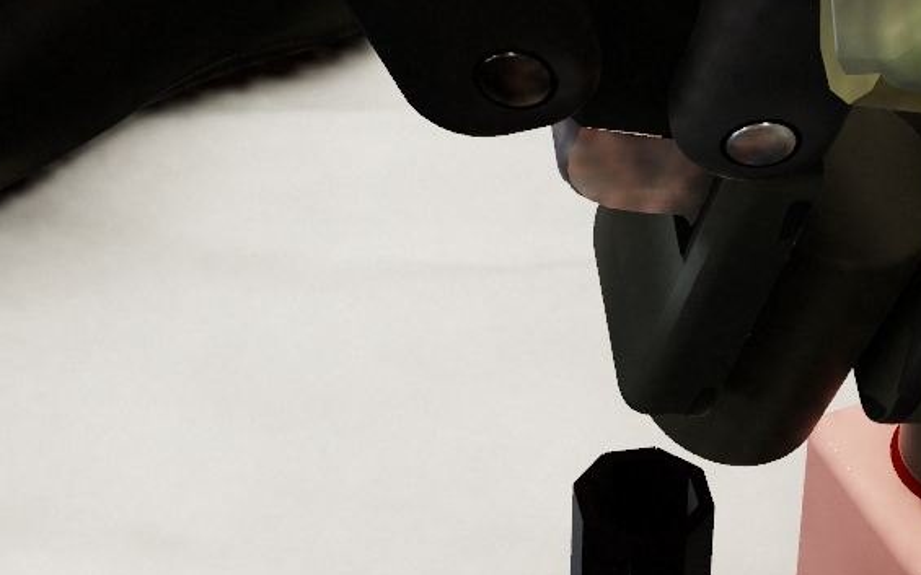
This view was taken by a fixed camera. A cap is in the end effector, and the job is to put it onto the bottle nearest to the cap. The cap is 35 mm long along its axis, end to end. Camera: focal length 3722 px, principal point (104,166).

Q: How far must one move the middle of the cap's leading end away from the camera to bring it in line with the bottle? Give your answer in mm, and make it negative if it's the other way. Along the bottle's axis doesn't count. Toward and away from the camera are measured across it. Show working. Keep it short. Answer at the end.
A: Lower end at (727,382), bottle at (643,495)
Gap along the axis ≈ 11.7 mm
Pushed straight on, it lands at (721,476)
Its miss has a component of 23.9 px farther from the camera
Scale that way ≈ 7.92 px/mm
Offset = 23.9 / 7.92 = 3.0 mm
=> -3.0

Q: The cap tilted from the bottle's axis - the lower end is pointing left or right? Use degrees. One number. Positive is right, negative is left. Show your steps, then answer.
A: Lower end at (727,382)
30 mm back along its center line: (829,208)
If it were straight, that would be at (744,119)
The difference has a component of 87.9 px right
At about 12.42 px/mm, that's 87.9 / 12.42 = 7.1 mm
Its top leans asin(7.1 / 30) = 14° that way, so its lower end points left
=> -14

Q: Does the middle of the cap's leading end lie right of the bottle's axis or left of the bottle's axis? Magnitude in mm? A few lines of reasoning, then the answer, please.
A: Lower end at (727,382), bottle at (643,495)
Gap along the axis ≈ 11.7 mm
Pushed straight on, it lands at (721,476)
Its miss has a component of 77.1 px right
Scale that way ≈ 11.29 px/mm
Offset = 77.1 / 11.29 = 6.8 mm
=> 6.8 mm right

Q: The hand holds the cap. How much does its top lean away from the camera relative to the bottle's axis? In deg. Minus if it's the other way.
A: -16

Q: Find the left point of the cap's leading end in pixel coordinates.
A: (633,365)

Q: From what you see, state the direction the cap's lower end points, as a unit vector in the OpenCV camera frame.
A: [-0.13, 0.52, 0.84]

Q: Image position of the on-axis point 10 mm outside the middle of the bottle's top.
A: (647,415)

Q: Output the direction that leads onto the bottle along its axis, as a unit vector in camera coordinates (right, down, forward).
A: [0.06, 0.76, 0.64]
